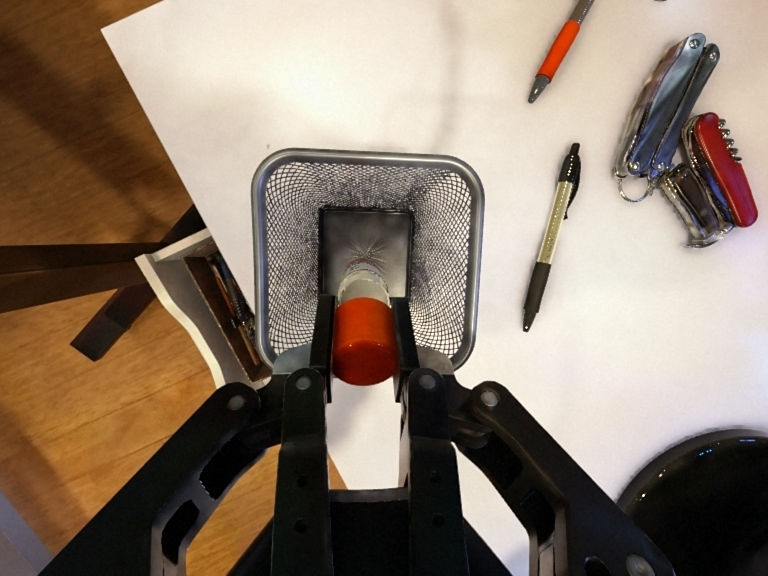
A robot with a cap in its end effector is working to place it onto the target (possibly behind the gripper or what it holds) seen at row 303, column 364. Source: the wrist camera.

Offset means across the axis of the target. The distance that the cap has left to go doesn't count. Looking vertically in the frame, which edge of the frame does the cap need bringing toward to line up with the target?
The top edge
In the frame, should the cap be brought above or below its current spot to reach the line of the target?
Above
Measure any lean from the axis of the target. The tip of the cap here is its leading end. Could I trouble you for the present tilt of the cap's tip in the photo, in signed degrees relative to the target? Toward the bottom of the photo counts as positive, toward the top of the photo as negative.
-29°
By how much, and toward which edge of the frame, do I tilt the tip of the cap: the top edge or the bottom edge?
29° toward the bottom edge
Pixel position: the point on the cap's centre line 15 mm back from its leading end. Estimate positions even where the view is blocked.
(364, 347)
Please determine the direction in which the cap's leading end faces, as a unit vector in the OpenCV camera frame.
[-0.06, -0.62, 0.78]
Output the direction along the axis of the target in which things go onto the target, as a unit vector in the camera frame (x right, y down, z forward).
[-0.07, -0.16, 0.98]
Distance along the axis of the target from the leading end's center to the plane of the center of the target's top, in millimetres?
Unclear from nearly end-on: roughly 7 to 24 mm. A side view would settle it.
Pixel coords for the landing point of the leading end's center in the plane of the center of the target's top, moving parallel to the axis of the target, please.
(363, 314)
